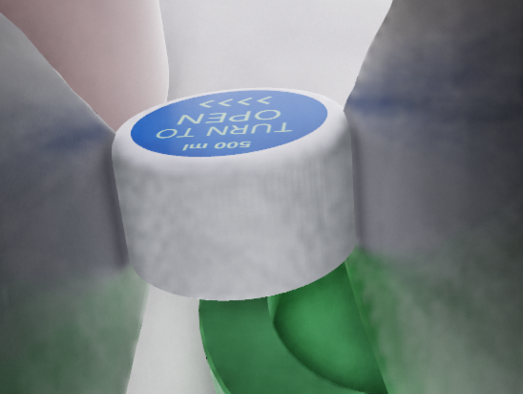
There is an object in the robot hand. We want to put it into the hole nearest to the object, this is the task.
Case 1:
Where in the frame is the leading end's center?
(241, 236)

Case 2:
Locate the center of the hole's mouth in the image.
(374, 293)

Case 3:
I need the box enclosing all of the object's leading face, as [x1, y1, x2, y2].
[128, 188, 357, 301]

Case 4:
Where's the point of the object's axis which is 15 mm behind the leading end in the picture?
(229, 130)

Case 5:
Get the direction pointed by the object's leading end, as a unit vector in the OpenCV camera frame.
[0.11, 0.92, 0.38]

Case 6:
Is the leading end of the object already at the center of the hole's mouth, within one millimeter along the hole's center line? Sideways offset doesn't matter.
no

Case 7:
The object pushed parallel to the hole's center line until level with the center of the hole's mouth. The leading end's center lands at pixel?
(254, 309)

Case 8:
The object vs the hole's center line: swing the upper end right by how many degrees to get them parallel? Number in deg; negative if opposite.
0.3

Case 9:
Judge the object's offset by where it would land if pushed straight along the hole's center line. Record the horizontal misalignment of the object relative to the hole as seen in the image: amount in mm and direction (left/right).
18 mm left

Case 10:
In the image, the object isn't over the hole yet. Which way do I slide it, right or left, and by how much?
Right, 18 mm

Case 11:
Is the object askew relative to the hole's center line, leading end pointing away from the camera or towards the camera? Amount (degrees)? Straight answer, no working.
towards, 21.8°

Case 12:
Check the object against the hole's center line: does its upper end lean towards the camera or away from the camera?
away

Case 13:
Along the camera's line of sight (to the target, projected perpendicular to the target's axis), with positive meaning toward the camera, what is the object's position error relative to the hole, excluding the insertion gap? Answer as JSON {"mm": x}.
{"mm": 2}

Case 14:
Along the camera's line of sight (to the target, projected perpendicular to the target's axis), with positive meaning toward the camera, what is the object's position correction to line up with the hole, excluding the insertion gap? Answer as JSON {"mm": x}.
{"mm": -2}
